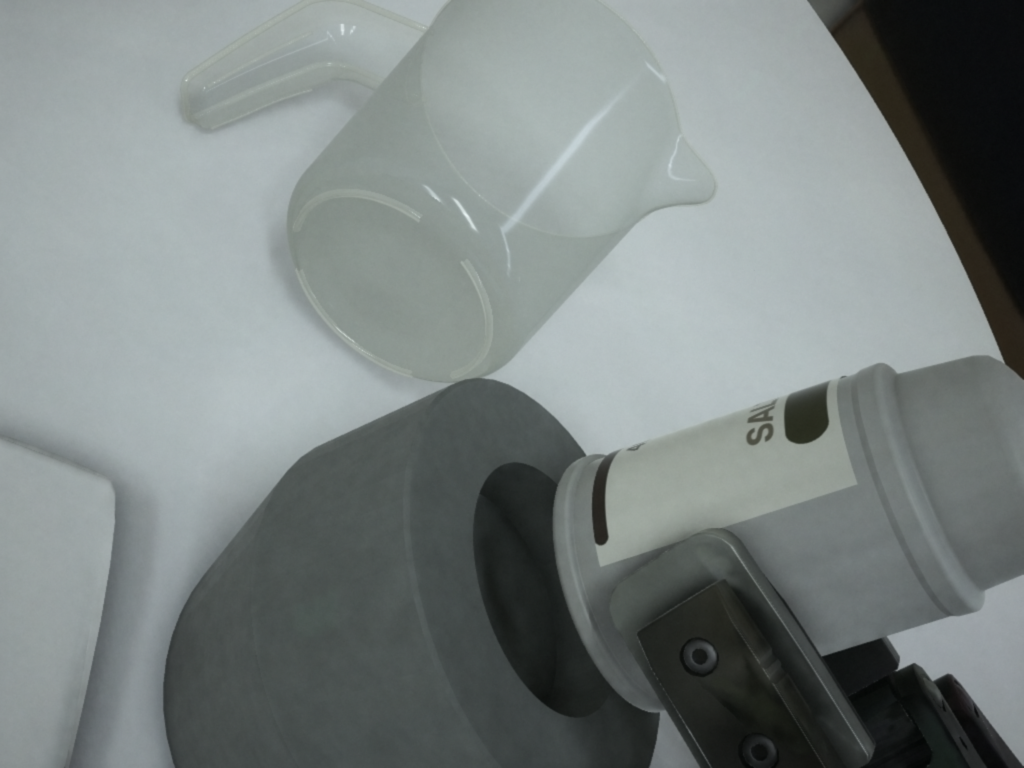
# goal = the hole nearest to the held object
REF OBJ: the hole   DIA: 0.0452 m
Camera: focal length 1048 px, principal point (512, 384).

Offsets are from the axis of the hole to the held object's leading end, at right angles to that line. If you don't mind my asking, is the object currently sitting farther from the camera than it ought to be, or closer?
farther
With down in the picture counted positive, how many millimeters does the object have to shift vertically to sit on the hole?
-3.1 mm
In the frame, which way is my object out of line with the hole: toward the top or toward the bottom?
bottom
